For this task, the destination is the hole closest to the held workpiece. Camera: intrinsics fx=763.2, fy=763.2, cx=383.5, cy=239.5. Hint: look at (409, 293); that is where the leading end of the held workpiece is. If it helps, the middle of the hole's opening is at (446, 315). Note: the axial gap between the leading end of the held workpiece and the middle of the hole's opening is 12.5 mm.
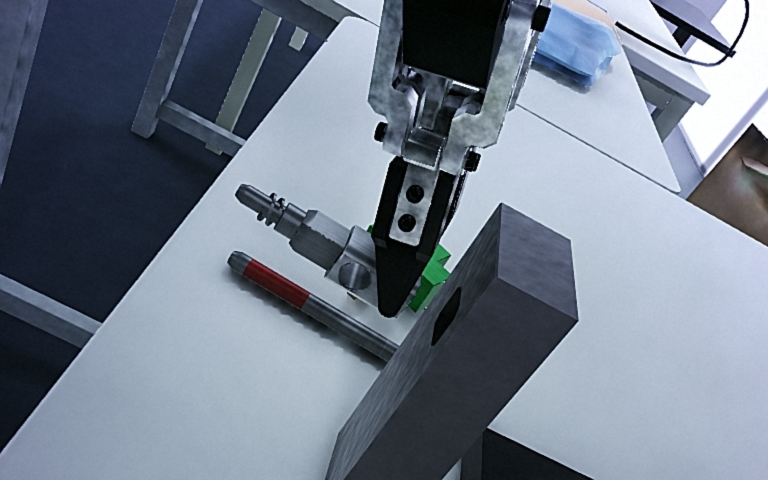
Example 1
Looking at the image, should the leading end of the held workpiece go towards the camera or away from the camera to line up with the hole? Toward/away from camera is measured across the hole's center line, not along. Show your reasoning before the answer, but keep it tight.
Leading end at (409, 293), hole at (446, 315)
Gap along the axis ≈ 12.5 mm
Pushed straight in, it lands at (439, 309)
Its miss has a component of 9.1 px away from the camera
Scale that way ≈ 0.64 px/mm
Offset = 9.1 / 0.64 = 14.2 mm
Answer: Towards
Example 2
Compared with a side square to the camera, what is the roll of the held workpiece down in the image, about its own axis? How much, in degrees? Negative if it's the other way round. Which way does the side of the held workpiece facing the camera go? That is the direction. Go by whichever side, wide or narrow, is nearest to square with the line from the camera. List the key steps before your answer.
Across its leading end, its midline runs from (395, 309) to (422, 276)
Square to the camera, that would run from (395, 314) to (422, 271)
So it's rolled about 34° down in the image
Answer: 34
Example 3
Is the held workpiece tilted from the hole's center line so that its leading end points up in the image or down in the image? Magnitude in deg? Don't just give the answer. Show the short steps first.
Leading end at (409, 293)
50 mm back along its center line: (287, 219)
If it were straight, that would be at (283, 226)
The difference has a component of 8.5 px up in the image
At about 2.9 px/mm, that's 8.5 / 2.9 = 2.9 mm
Its tail end leans asin(2.9 / 50) = 3° that way, so its leading end points down in the image
Answer: 3° down
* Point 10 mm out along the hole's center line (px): (420, 302)
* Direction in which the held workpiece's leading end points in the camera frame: [0.84, 0.52, 0.15]
